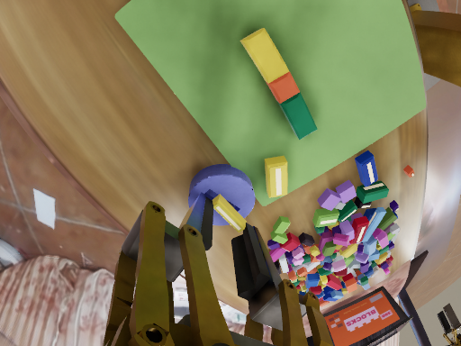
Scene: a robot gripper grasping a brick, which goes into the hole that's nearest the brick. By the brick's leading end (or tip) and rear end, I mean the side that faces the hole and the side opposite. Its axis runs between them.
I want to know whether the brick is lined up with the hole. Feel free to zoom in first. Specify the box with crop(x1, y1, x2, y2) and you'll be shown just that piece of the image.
crop(160, 160, 260, 260)
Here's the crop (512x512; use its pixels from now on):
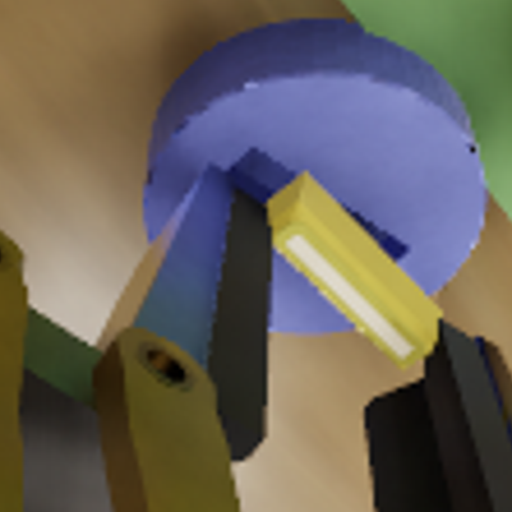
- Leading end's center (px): [356, 257]
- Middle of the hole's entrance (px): [316, 217]
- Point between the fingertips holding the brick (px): [320, 315]
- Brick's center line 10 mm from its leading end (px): [352, 291]
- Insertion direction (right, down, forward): [-0.09, -0.54, 0.83]
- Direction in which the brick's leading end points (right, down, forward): [0.06, -0.35, 0.93]
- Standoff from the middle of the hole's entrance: 5.6 mm
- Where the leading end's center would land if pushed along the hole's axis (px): [353, 233]
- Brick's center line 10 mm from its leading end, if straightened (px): [362, 302]
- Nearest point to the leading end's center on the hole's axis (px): [318, 240]

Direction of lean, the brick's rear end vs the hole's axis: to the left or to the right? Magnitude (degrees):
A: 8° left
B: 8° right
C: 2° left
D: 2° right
A

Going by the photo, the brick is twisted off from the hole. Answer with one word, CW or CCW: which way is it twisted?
CW

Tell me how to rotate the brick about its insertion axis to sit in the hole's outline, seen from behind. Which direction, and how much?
Counterclockwise, 6 degrees

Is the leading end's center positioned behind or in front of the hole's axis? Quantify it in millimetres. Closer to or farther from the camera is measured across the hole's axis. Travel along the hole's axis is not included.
Behind, 4.2 mm

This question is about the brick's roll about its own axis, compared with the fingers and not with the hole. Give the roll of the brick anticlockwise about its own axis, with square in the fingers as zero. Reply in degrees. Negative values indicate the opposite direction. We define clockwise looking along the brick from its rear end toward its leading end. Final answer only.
-13

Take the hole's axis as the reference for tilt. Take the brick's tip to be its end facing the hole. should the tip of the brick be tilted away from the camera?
no

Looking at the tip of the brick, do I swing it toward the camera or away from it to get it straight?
Toward
